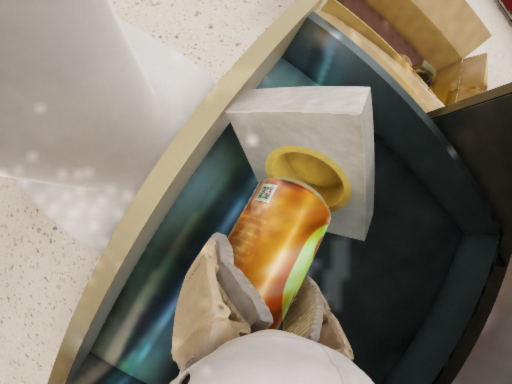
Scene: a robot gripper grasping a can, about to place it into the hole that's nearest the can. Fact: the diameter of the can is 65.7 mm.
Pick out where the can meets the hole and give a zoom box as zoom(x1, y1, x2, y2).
zoom(190, 110, 410, 330)
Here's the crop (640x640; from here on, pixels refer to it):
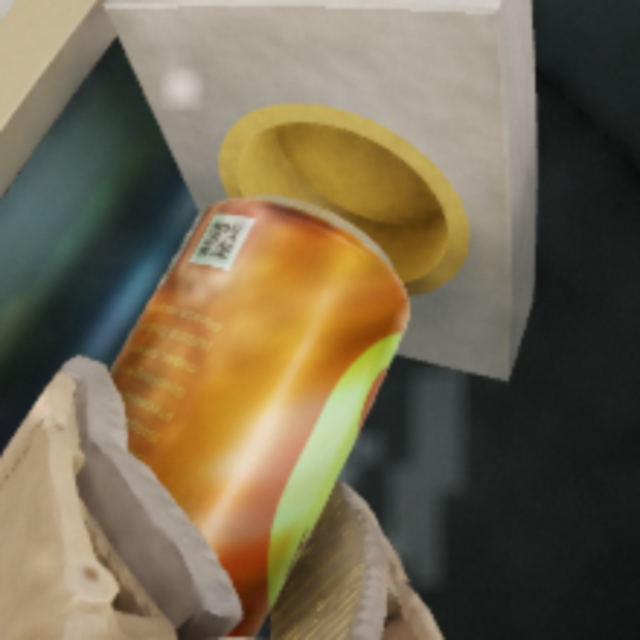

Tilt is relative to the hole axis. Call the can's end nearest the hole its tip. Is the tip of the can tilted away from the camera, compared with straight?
No

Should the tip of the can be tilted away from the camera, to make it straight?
Yes

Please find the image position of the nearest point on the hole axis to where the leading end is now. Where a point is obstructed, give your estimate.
(320, 246)

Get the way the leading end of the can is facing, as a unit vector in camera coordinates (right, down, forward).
[0.47, -0.82, 0.32]

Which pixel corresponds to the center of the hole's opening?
(339, 210)

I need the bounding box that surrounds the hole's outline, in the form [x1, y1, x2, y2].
[237, 122, 448, 283]

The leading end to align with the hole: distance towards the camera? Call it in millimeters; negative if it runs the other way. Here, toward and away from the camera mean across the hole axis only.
0

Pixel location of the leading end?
(314, 244)

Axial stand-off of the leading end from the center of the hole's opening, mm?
14 mm

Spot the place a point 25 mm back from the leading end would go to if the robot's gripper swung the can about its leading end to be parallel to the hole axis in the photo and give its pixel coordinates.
(277, 313)

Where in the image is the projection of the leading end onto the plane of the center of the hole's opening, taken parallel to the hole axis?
(334, 208)
